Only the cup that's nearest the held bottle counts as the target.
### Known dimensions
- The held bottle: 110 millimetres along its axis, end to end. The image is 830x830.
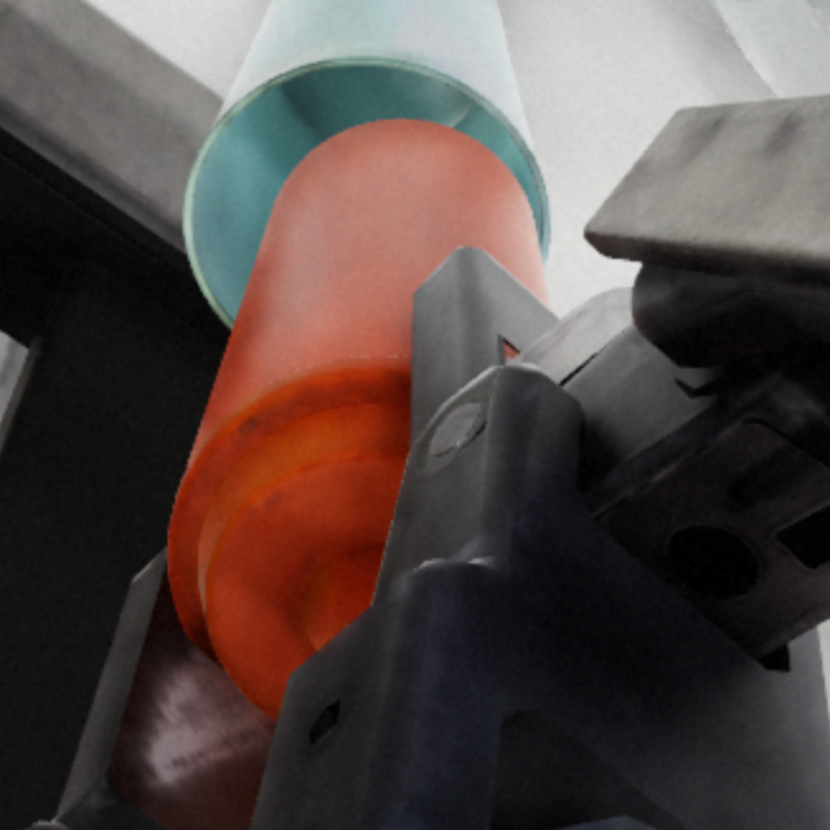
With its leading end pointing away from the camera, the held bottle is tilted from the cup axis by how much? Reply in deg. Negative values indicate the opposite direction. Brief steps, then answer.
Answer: Leading end at [401, 248]
50 mm back along its center line: [391, 403]
If it were straight, that would be at [391, 475]
The difference has a component of 67.6 px nearer to the camera
At about 8.29 px/mm, that's 67.6 / 8.29 = 8.2 mm
Its rear end leans asin(8.2 / 50) = 9° that way, so its leading end points further from the camera
Final answer: 9

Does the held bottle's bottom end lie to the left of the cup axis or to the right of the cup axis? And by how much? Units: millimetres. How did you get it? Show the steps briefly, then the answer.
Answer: Leading end at [401, 248], cup at [366, 230]
Gap along the axis ≈ 4.6 mm
Pushed straight in, it lands at [402, 231]
Its miss has a component of 35.8 px to the right
Scale that way ≈ 7.8 px/mm
Offset = 35.8 / 7.8 = 4.6 mm
Final answer: right, 4.6 mm

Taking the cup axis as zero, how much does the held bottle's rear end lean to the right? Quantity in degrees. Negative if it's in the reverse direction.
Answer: -1
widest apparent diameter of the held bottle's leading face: 270 px
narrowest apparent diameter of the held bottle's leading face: 255 px
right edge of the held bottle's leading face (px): [536, 257]
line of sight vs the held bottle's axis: 18°
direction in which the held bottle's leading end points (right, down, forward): [0.02, -0.34, 0.94]
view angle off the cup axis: 27°
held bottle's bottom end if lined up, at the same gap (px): [365, 247]
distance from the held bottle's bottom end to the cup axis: 4.6 mm
